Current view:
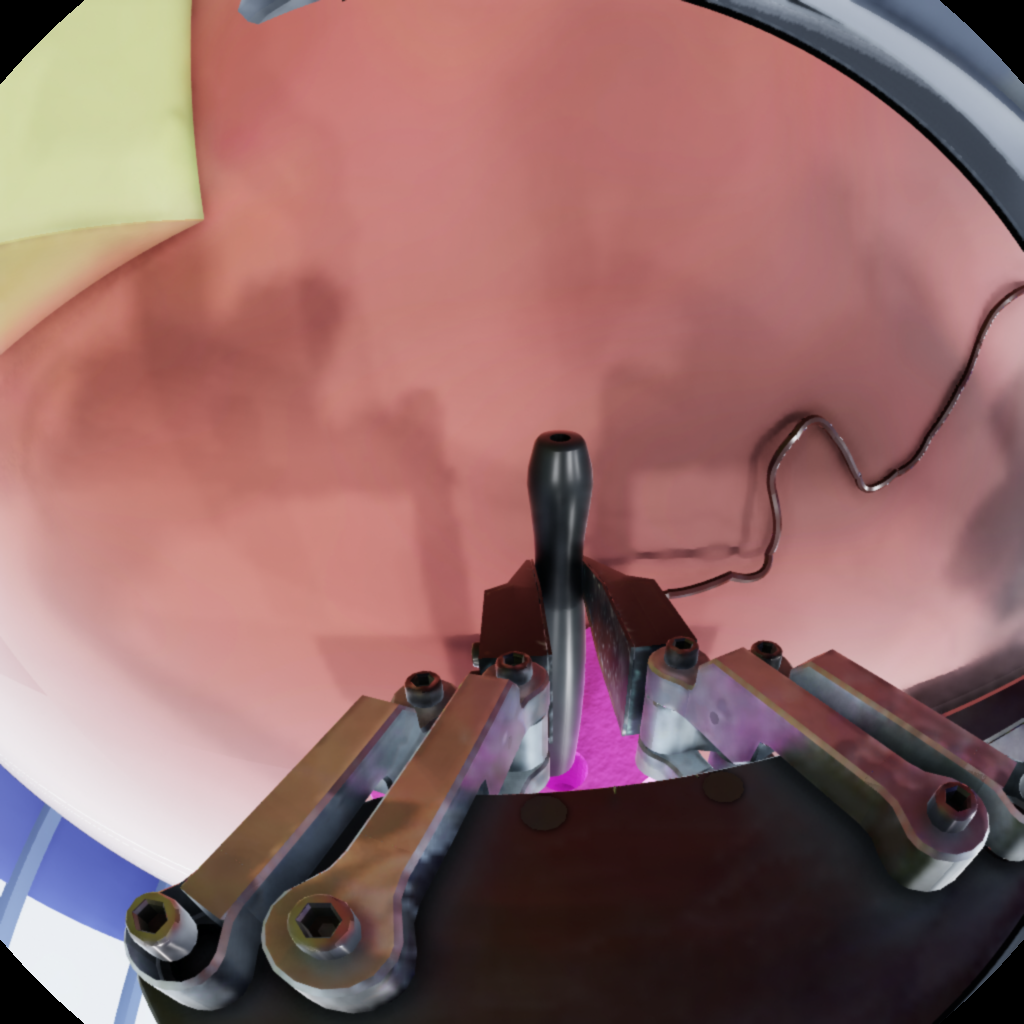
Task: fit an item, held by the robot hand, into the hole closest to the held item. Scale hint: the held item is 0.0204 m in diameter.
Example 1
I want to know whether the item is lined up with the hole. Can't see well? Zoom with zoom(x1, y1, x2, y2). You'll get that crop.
zoom(480, 650, 640, 810)
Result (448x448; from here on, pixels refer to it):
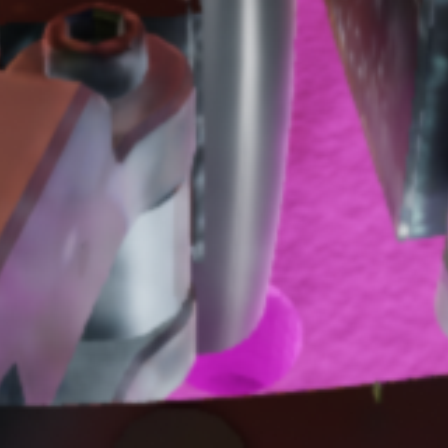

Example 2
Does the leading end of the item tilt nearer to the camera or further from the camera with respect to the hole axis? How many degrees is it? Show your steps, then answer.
If it were straight, the item would be seen about 28° from end-on
It's seen about 28° from end-on
Its back end leans 28 - 28 = 0°
So: 0°

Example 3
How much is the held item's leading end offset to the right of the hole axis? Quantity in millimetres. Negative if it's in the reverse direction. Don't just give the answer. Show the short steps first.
Leading end at (200, 302), hole at (231, 334)
Gap along the axis ≈ 3.5 mm
Pushed straight in, it lands at (200, 312)
Its miss has a component of 32.2 px to the left
Scale that way ≈ 6.48 px/mm
Offset = 32.2 / 6.48 = 5.0 mm
So: -5.0

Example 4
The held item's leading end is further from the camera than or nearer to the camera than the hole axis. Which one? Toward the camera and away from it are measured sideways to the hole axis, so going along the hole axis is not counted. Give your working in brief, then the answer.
Leading end at (200, 302), hole at (231, 334)
Gap along the axis ≈ 3.5 mm
Pushed straight in, it lands at (200, 312)
Its miss has a component of 21.1 px further from the camera
Scale that way ≈ 5.51 px/mm
Offset = 21.1 / 5.51 = 3.8 mm
So: further

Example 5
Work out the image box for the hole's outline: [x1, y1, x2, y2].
[160, 274, 302, 396]

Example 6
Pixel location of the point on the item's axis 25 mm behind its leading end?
(204, 220)

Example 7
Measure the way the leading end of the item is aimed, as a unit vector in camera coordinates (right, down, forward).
[0.05, 0.85, 0.52]

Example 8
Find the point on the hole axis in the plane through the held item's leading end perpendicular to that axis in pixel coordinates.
(232, 324)

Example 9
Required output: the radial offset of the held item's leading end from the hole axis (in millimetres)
6.3
